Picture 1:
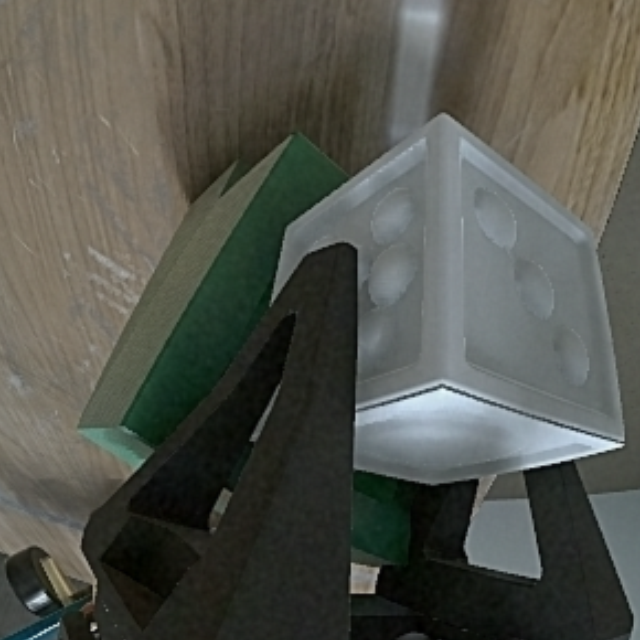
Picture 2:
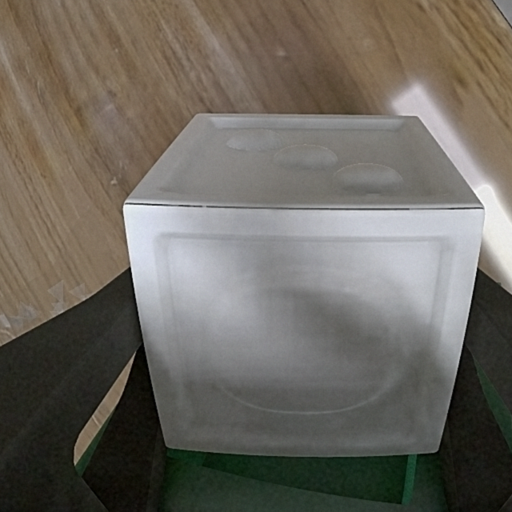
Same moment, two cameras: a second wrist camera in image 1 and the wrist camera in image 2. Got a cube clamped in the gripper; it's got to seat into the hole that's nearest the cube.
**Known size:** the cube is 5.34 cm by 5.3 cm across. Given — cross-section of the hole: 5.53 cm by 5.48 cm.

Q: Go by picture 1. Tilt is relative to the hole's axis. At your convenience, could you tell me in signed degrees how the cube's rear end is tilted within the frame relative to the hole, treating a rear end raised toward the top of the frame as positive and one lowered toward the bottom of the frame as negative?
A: +4°
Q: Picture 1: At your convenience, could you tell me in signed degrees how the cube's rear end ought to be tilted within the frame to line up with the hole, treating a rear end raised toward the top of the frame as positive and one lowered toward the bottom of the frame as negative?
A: -4°
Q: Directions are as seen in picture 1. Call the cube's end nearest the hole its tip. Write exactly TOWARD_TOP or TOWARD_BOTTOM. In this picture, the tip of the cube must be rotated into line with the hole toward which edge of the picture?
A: TOWARD_TOP
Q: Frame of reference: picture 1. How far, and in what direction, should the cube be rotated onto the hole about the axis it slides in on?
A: 13 degrees clockwise
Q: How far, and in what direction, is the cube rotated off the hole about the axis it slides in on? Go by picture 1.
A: 13 degrees counterclockwise
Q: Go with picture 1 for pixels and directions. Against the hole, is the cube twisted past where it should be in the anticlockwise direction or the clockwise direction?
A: anticlockwise
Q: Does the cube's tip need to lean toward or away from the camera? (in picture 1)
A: It needs to lean away from the camera.
